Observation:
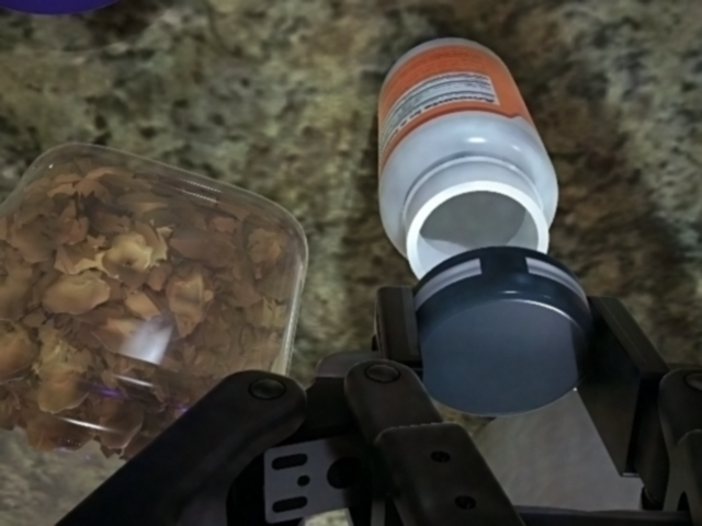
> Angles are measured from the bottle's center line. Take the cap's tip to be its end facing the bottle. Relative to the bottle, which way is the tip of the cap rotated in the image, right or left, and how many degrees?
Right, 3 degrees
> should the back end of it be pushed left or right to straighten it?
right
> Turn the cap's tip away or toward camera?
away
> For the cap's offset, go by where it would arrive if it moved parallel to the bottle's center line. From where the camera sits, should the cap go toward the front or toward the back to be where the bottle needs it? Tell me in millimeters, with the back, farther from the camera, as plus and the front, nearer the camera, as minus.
+3 mm
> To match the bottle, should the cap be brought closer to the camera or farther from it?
Farther
